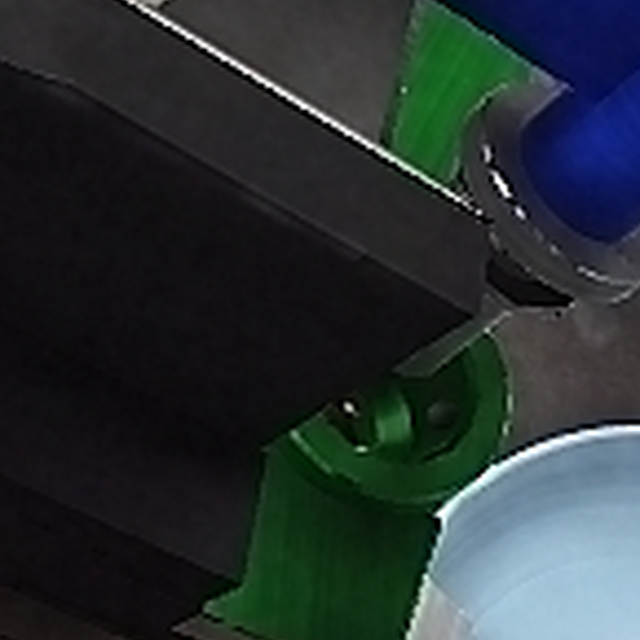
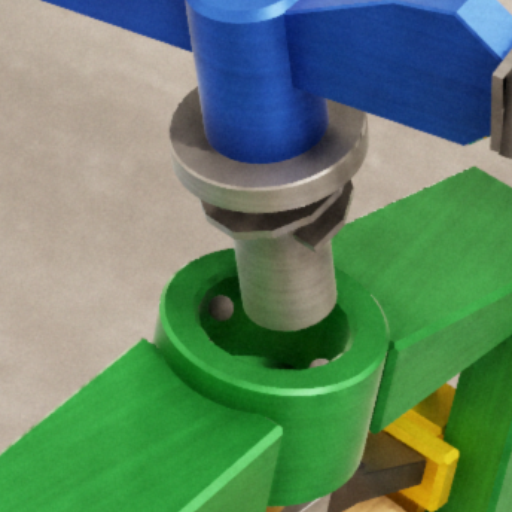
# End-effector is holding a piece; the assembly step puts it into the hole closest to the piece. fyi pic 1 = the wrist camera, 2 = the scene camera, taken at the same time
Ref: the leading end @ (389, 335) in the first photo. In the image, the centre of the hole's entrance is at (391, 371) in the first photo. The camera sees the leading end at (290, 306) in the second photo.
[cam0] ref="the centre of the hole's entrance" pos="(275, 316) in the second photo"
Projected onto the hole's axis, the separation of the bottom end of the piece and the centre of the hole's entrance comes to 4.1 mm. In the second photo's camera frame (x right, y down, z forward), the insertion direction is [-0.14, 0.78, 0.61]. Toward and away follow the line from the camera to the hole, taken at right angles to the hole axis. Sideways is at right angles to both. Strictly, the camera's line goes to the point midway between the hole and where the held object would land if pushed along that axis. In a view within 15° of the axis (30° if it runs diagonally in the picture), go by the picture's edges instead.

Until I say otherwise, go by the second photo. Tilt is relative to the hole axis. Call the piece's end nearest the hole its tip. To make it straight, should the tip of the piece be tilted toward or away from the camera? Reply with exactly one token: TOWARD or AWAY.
TOWARD

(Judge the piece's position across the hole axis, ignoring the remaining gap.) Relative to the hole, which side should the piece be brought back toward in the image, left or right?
Left

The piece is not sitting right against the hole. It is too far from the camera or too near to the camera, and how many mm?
Too near to the camera, by 2.7 mm.

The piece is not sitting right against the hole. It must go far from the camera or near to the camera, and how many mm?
Far from the camera, by 2.7 mm.

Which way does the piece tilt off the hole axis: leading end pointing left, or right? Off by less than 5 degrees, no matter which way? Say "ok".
Right

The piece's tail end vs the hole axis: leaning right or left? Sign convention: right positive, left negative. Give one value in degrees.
-13.8
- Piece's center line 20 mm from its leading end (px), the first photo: (509, 236)
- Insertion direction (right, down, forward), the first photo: [-0.54, 0.50, 0.68]
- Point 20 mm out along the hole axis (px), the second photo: (300, 191)
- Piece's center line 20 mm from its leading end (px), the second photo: (275, 188)
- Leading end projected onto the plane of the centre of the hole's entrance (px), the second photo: (285, 331)
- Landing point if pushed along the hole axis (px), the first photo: (372, 349)
